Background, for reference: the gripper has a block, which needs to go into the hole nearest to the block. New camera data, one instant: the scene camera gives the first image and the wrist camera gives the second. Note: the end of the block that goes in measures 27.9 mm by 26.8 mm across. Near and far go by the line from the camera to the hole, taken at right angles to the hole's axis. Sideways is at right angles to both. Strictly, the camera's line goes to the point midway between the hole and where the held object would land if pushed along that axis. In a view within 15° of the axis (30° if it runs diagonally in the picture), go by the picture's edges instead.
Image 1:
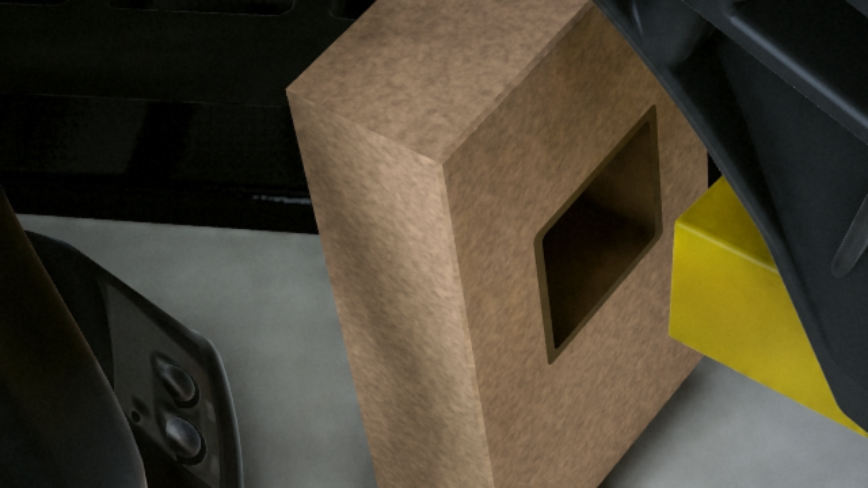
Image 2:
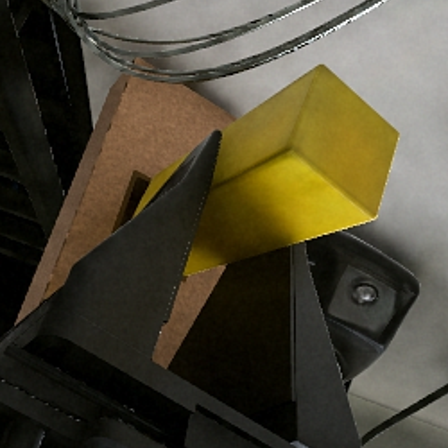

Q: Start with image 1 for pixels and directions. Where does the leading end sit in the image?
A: (715, 234)
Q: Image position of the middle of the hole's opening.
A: (601, 236)
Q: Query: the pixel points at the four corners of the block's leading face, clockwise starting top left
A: (671, 219), (766, 129), (755, 247), (665, 338)
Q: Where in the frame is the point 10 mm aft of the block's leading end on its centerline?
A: (766, 258)
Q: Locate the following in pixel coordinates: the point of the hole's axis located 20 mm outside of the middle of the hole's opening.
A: (699, 283)
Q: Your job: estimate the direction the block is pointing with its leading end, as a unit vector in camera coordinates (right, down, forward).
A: [-0.78, -0.41, 0.47]
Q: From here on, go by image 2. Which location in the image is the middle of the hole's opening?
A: (159, 225)
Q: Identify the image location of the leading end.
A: (168, 226)
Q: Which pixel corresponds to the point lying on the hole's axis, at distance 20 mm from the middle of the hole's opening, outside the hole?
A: (185, 212)
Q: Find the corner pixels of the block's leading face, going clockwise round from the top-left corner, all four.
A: (153, 175), (211, 217), (184, 277), (122, 235)
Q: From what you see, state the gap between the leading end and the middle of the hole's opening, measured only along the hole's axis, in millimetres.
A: 20.3 mm
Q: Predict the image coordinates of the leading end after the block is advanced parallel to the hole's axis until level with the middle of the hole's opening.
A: (143, 238)
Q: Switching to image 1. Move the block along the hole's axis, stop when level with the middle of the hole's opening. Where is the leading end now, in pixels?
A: (614, 187)
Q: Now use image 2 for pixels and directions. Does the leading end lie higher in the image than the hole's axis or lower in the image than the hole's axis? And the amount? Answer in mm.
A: lower, 1.6 mm
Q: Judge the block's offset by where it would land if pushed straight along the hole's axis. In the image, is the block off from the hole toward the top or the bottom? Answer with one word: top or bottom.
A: bottom
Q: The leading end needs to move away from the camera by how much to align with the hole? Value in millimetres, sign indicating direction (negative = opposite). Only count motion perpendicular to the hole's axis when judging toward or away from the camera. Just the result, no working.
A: +9.3
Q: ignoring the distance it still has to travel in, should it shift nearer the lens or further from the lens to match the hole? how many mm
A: further from the lens, 9.3 mm
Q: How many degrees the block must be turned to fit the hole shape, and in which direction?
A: 8° counterclockwise
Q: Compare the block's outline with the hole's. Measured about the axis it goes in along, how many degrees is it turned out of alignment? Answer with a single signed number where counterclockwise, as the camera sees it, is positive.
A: -8 degrees
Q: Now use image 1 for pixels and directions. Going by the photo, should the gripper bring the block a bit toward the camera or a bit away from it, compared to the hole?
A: A bit away from the camera, 3.9 mm.
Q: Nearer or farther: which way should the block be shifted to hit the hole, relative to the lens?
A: Farther
